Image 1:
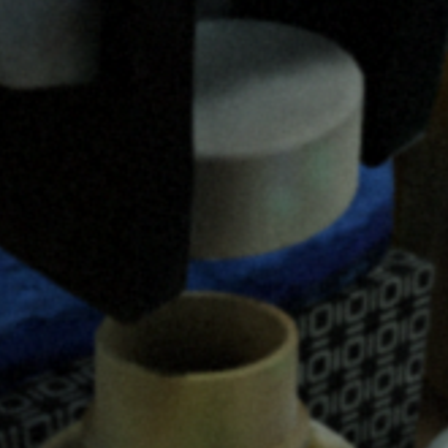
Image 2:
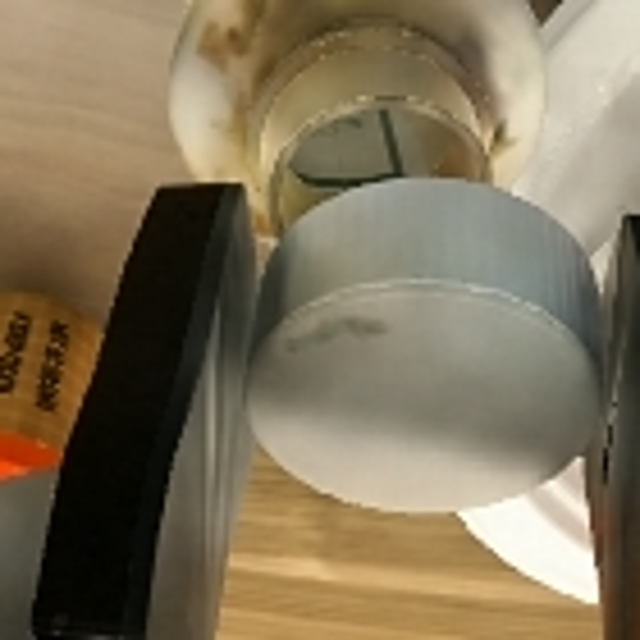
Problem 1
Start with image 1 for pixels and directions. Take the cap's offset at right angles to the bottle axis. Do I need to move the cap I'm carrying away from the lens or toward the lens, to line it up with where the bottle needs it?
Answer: I need to move it toward the lens.
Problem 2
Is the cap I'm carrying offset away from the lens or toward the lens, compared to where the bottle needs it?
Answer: It's offset away from the lens.
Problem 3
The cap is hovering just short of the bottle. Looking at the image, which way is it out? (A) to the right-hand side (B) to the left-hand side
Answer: A
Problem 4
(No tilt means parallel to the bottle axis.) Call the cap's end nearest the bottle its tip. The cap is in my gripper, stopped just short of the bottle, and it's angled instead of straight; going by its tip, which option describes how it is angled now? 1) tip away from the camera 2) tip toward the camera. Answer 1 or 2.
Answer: 1
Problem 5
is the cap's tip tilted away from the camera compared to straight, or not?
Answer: yes
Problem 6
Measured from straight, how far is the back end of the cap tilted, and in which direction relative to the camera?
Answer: 13°, toward the camera
